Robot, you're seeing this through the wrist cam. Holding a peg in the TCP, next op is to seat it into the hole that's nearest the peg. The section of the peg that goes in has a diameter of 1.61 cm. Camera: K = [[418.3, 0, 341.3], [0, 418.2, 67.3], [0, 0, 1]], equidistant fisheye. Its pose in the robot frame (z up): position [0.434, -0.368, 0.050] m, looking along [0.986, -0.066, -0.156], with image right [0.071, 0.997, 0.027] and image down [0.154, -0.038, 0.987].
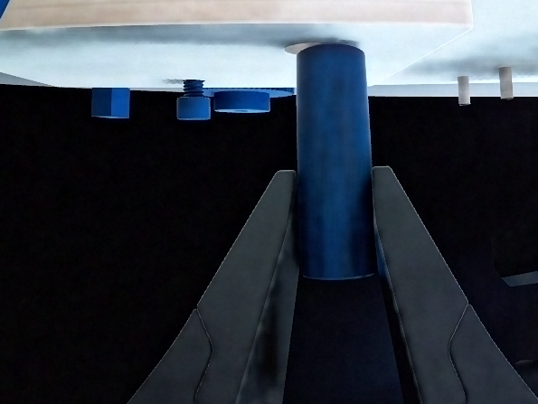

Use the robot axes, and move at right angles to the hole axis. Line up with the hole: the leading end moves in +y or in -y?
-y

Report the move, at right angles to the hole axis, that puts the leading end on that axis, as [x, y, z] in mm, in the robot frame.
[4.7, -3.4, 0.0]

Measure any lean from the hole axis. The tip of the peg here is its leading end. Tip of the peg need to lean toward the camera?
Yes

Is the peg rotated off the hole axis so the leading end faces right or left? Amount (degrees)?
Left, 0.3 degrees

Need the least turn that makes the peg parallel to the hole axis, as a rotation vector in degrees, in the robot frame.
[2, 11, 0]

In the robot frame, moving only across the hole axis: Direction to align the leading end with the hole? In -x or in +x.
+x

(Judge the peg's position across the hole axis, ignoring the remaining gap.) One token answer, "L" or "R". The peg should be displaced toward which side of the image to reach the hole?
L

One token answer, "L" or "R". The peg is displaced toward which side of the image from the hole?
R

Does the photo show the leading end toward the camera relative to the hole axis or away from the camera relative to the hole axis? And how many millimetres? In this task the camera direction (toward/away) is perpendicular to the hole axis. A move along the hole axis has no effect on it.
Toward, 5.1 mm

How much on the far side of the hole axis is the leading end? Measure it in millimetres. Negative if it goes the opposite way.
-5.1

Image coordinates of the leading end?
(330, 55)

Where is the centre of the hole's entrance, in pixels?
(318, 50)

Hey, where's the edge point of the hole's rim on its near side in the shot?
(318, 42)

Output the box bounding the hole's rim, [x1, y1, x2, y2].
[284, 42, 352, 56]

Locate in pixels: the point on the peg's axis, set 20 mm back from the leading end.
(333, 140)

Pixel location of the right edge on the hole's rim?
(353, 49)

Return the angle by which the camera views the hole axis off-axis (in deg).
78.5 degrees

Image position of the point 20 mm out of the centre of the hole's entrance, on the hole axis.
(320, 131)

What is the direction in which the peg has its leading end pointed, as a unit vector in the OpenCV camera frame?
[-0.04, -0.94, 0.34]

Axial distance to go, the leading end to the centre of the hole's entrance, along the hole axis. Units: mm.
2.4 mm

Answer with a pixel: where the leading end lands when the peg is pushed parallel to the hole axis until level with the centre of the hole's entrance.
(330, 45)

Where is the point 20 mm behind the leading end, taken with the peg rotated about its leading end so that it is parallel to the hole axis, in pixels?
(332, 141)
